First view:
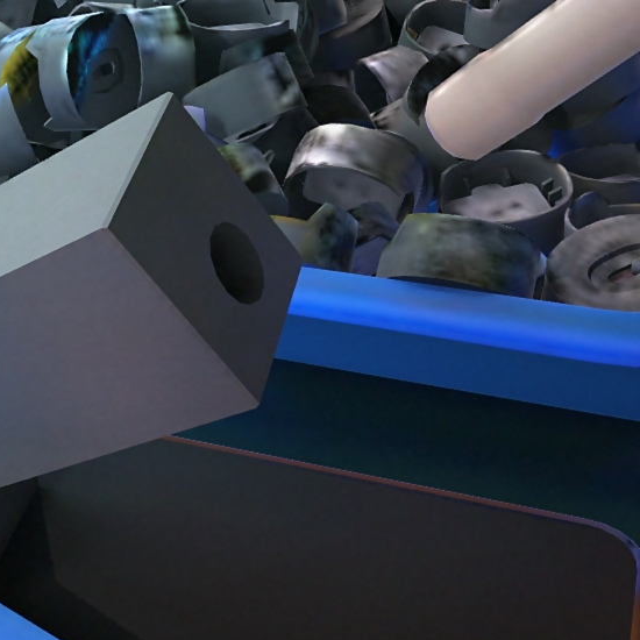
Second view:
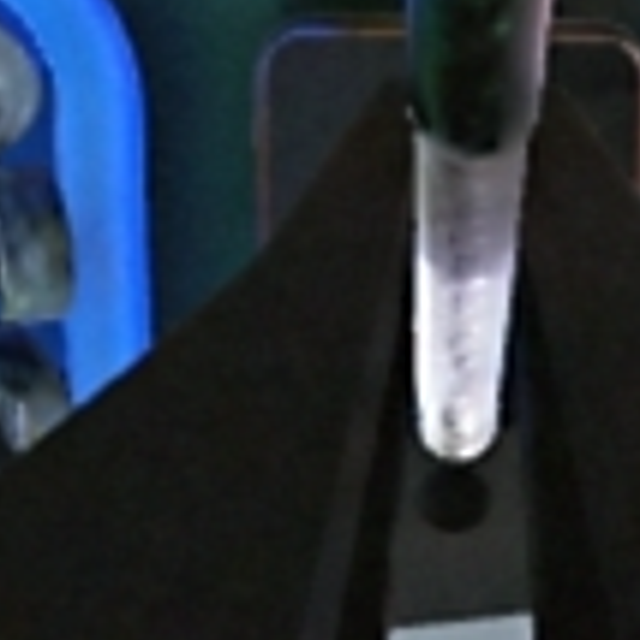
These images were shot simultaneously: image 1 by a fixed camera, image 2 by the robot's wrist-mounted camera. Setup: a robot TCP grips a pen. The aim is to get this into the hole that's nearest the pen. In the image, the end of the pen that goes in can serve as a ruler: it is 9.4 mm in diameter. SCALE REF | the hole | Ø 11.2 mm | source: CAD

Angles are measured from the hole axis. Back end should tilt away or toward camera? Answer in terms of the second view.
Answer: away
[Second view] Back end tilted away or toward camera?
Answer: toward
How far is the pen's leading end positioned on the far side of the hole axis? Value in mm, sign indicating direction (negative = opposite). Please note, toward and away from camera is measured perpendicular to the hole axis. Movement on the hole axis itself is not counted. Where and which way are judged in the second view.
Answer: -5
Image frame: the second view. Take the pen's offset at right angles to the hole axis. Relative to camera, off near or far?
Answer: Near
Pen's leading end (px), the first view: (446, 131)
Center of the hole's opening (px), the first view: (237, 263)
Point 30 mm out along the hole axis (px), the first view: (456, 172)
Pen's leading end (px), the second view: (456, 427)
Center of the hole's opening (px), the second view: (453, 499)
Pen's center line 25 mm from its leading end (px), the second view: (460, 361)
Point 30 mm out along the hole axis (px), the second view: (459, 399)
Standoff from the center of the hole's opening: 31 mm
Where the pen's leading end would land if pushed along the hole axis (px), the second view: (450, 528)
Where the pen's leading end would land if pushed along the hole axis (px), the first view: (217, 231)
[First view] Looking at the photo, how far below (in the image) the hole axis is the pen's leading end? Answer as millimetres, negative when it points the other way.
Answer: -5
